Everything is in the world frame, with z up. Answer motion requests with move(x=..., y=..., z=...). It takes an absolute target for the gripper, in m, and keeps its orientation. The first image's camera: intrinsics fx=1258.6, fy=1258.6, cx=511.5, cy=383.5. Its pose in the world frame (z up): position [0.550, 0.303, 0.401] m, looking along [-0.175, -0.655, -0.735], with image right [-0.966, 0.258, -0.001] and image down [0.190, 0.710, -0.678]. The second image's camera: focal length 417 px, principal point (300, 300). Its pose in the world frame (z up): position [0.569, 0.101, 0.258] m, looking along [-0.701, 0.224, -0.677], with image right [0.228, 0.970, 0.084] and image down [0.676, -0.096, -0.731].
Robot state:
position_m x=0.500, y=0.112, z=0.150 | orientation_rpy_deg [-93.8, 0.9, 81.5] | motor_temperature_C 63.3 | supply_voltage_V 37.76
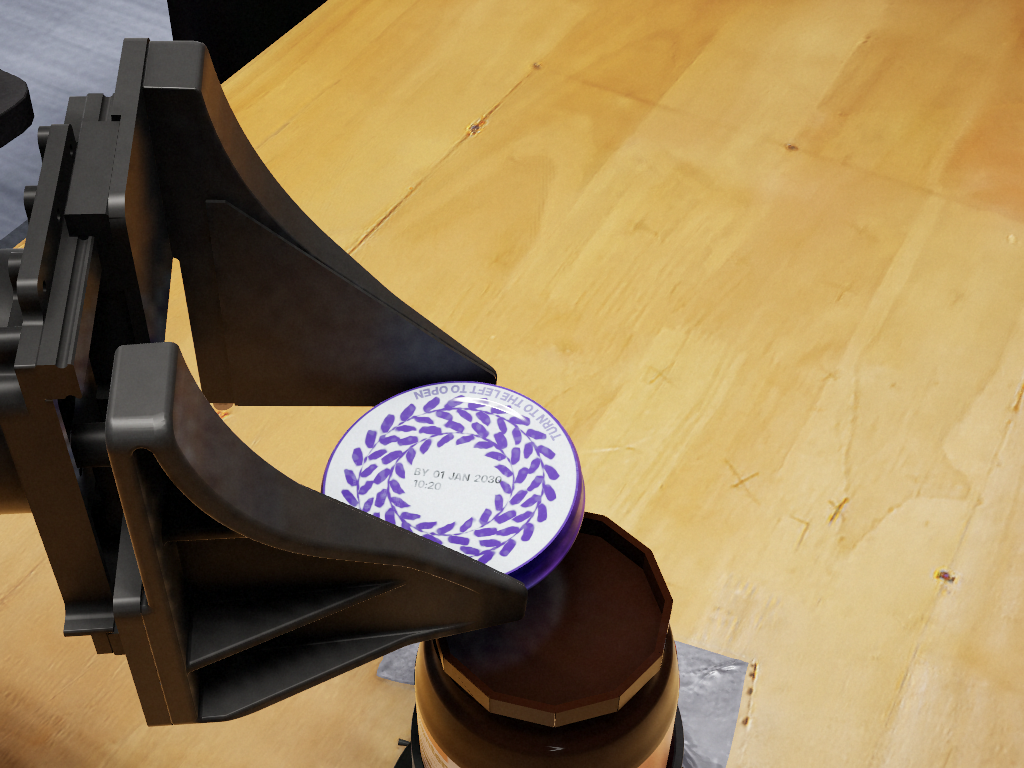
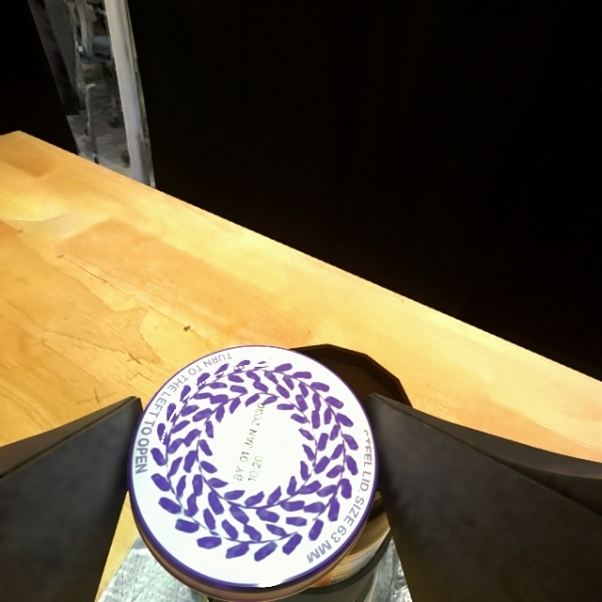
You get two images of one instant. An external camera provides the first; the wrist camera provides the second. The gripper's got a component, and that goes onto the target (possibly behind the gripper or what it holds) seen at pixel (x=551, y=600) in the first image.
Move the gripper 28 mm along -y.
move(x=0.500, y=0.084, z=0.150)

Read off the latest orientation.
[-93.8, 0.9, 81.5]

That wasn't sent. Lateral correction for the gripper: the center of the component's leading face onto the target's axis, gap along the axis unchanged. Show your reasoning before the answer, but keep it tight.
Now at x=0.500, y=0.112, z=0.150
Move by x=-0.018, y=0.028, z=0.000
x: 0.500 - 0.018 = 0.482
y: 0.112 + 0.028 = 0.140
z: 0.150 + 0.000 = 0.150
Answer: move(x=0.482, y=0.140, z=0.150)
